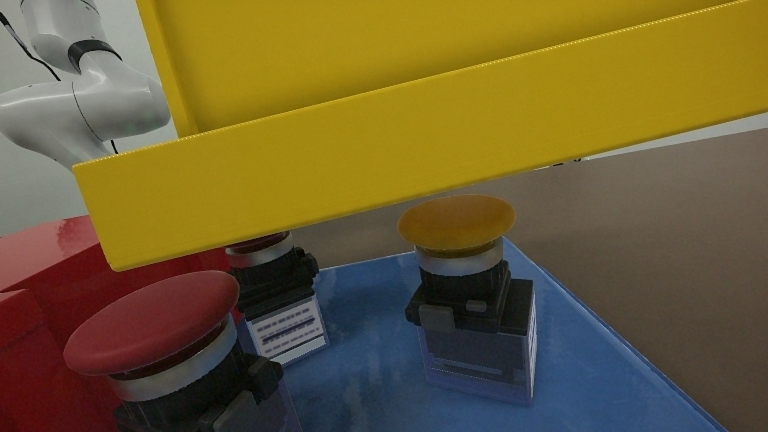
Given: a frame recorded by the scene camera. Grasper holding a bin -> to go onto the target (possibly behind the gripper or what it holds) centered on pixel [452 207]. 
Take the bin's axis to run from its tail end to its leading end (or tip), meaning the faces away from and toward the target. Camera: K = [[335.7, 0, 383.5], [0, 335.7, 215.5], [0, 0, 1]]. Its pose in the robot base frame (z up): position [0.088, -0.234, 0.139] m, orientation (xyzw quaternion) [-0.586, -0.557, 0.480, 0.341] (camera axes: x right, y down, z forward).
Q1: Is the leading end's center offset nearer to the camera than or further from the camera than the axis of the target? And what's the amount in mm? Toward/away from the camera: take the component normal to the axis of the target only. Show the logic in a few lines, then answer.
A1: Leading end at (439, 165), target at (452, 207)
Gap along the axis ≈ 15.4 mm
Pushed straight on, it lands at (445, 210)
Its miss has a component of 1.3 px nearer to the camera
Scale that way ≈ 0.92 px/mm
Offset = 1.3 / 0.92 = 1.4 mm
So: Nearer, 1.4 mm
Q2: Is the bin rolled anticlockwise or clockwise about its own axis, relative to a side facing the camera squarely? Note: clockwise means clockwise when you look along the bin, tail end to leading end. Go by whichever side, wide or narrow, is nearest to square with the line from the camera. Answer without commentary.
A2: Anticlockwise
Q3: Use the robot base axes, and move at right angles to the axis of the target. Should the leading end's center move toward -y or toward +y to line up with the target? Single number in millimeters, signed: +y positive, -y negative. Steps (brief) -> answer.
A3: Move to the right ≈ 2.5 mm, along [0.06, 1.00, 0.00]
Move further from the camera ≈ 1.5 mm, along [-1.00, 0.06, 0.00]
y: 2.5 × 1.0 + 1.5 × 0.06 = 2.6 mm
So: 2.6
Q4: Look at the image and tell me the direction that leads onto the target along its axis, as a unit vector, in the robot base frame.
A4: [0.00, 0.00, -1.00]
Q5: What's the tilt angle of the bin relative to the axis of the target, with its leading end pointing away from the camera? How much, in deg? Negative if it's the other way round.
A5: -9
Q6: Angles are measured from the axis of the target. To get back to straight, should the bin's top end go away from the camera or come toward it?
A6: Toward
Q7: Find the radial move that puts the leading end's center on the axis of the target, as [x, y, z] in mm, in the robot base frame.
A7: [-1.3, 2.6, 0.0]
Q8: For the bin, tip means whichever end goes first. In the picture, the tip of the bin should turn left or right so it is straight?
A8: left
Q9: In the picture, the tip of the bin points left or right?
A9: right
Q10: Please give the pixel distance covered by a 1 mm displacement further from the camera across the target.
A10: 0.9
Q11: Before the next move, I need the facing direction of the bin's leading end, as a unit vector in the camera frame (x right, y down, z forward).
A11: [0.24, 0.96, 0.15]
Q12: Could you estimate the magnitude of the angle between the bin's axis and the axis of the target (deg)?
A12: 10 deg
